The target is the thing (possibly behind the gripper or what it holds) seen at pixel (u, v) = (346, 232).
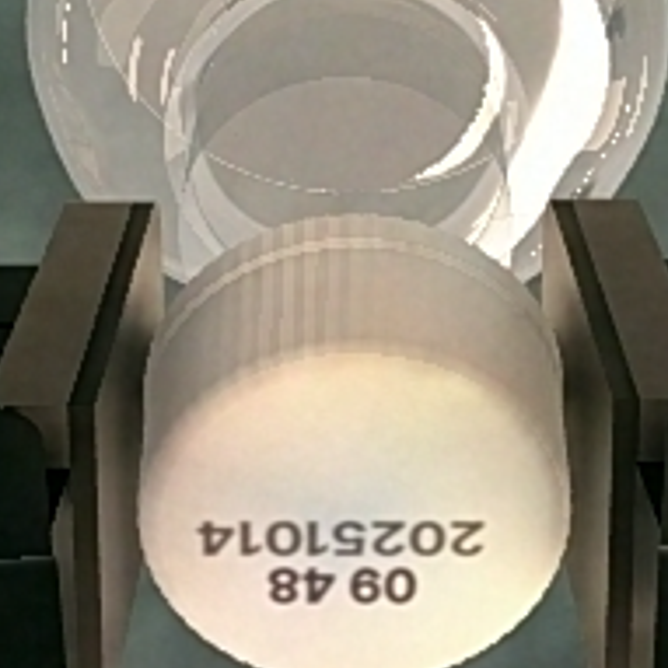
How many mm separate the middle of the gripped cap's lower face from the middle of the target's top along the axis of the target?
6 mm

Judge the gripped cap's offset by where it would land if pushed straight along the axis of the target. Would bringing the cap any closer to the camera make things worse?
No

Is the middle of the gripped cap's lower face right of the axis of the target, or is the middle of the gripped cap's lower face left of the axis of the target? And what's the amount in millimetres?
1 mm right

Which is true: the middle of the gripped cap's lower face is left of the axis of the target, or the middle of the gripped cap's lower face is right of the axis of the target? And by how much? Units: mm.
1 mm right

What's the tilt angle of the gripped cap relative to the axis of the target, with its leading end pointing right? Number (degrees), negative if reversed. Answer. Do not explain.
-0.5

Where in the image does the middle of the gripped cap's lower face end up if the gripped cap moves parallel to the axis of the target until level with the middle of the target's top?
(355, 349)

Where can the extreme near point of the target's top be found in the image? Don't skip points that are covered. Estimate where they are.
(348, 75)

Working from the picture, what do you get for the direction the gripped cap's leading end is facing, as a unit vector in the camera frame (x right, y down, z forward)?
[-0.03, -0.42, 0.91]

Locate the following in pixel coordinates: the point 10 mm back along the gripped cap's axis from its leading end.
(354, 481)

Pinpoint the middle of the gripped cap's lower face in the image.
(354, 390)

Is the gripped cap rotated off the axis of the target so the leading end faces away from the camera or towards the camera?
Towards

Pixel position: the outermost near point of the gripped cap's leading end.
(357, 212)

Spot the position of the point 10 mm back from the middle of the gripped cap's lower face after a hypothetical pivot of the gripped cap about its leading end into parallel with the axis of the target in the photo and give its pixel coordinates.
(353, 467)

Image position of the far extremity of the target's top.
(344, 381)

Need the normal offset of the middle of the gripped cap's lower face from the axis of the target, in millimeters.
10
